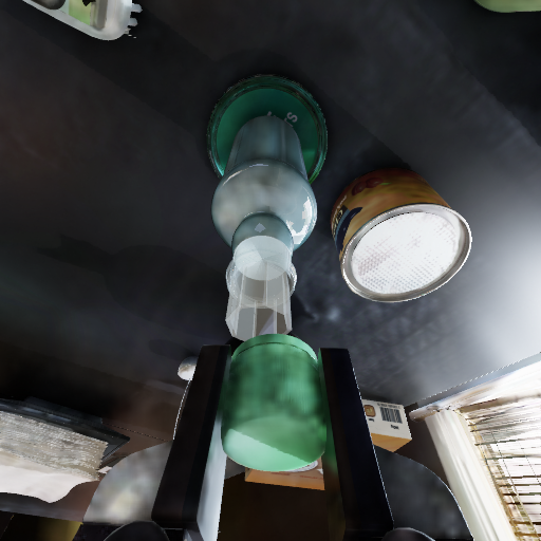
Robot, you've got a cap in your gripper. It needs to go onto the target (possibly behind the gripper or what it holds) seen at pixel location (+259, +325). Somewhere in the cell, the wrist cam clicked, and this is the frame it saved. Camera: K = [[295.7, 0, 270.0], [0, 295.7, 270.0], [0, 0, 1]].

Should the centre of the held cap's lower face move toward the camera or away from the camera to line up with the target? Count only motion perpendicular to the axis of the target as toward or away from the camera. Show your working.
Leading end at (274, 365), target at (259, 325)
Gap along the axis ≈ 10.9 mm
Pushed straight on, it lands at (274, 334)
Its miss has a component of 8.8 px away from the camera
Scale that way ≈ 2.04 px/mm
Offset = 8.8 / 2.04 = 4.3 mm
Answer: Toward

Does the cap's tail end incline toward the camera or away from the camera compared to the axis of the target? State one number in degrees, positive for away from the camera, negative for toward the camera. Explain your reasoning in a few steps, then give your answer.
If it were straight, the cap would be seen about 58° from end-on
It's seen about 49° from end-on
Its tail end leans 58 - 49 = 9° toward the camera, so its leading end points away from the camera
Answer: -9

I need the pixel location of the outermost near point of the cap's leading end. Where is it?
(275, 332)

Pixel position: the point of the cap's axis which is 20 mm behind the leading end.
(273, 434)

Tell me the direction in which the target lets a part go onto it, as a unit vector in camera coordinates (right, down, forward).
[0.01, -0.65, 0.76]

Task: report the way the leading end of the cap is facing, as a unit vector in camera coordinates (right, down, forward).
[0.01, -0.52, 0.86]

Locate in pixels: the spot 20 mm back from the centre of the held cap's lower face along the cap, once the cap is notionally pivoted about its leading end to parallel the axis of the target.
(274, 440)

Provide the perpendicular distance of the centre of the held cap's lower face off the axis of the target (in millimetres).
6.4 mm
